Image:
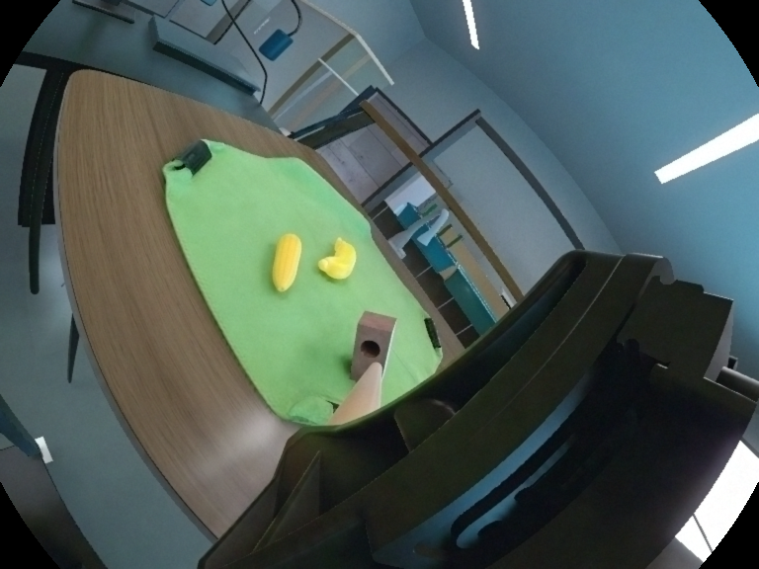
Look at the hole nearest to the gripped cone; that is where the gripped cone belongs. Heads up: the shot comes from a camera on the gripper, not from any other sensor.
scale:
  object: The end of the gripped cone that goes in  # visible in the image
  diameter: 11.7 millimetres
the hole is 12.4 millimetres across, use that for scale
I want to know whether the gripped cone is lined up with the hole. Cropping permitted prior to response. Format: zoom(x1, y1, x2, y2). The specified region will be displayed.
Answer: zoom(330, 320, 460, 450)
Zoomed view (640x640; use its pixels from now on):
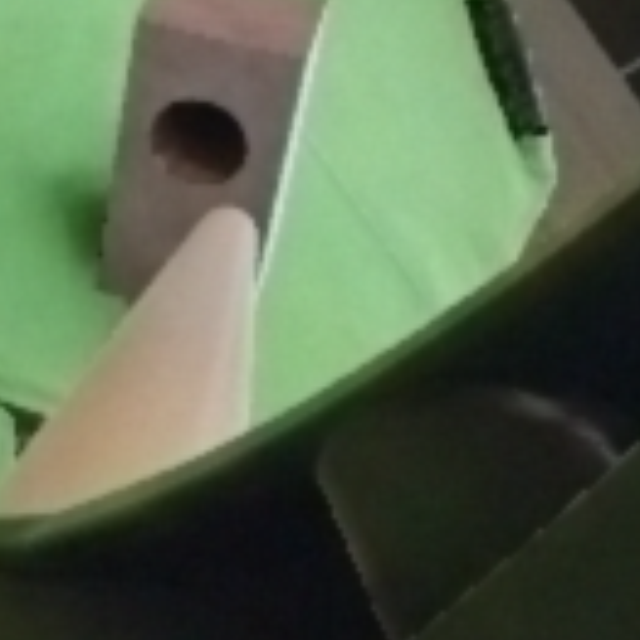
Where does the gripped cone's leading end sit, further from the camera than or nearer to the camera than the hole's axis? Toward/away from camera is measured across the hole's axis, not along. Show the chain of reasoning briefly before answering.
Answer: Leading end at (234, 214), hole at (198, 142)
Gap along the axis ≈ 21.3 mm
Pushed straight in, it lands at (269, 116)
Its miss has a component of 50.4 px nearer to the camera
Scale that way ≈ 6.84 px/mm
Offset = 50.4 / 6.84 = 7.4 mm
Final answer: nearer
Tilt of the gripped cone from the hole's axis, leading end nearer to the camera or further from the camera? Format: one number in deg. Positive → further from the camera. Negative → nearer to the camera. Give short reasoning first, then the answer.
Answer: If it were straight, the gripped cone would be seen about 36° from end-on
It's seen about 52° from end-on
Its rear end leans 52 - 36 = 16° further from the camera, so its leading end points nearer to the camera
Final answer: -16
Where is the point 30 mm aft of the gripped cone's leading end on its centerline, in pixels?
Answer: (148, 442)
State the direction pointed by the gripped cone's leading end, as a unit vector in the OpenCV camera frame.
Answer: [0.27, -0.55, 0.79]
